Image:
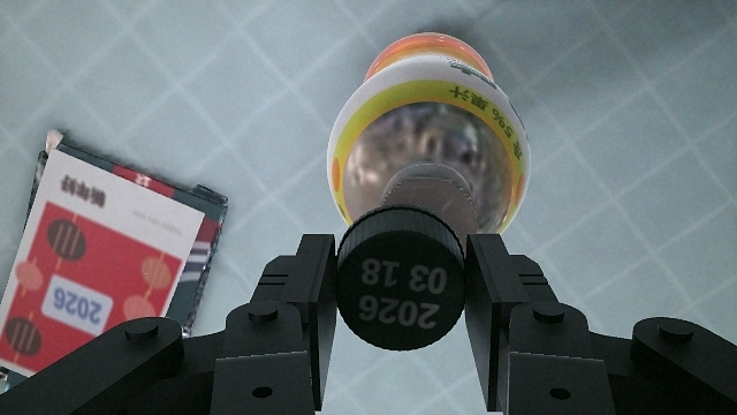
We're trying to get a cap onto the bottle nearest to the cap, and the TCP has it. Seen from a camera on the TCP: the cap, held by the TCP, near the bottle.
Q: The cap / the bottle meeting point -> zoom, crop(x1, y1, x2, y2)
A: crop(290, 135, 570, 415)
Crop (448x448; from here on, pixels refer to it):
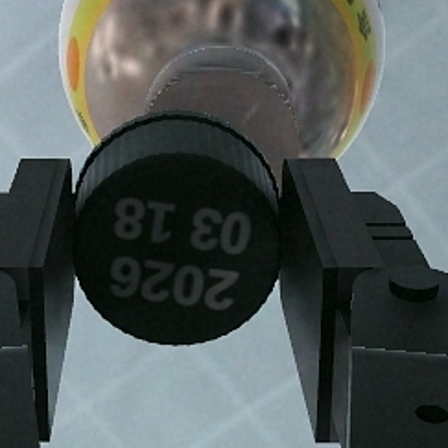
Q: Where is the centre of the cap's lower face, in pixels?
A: [176, 207]
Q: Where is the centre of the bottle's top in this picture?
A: [219, 148]
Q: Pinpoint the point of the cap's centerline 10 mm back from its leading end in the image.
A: [177, 234]
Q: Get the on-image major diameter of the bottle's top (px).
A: 160
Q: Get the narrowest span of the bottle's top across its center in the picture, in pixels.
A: 149
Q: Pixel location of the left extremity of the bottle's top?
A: [139, 145]
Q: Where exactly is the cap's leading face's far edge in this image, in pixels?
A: [173, 299]
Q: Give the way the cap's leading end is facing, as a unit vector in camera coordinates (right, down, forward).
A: [0.03, -0.31, 0.95]
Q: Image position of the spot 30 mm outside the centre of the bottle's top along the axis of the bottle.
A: [219, 224]
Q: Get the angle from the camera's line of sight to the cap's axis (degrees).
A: 23
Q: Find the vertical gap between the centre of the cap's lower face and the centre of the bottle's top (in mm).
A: 12.5
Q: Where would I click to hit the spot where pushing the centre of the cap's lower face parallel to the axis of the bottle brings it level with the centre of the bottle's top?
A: [178, 176]
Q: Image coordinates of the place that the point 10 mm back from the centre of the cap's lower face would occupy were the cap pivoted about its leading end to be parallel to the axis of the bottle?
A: [173, 234]
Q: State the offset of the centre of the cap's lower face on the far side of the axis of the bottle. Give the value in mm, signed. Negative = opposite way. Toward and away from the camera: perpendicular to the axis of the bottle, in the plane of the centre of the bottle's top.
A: 5.0
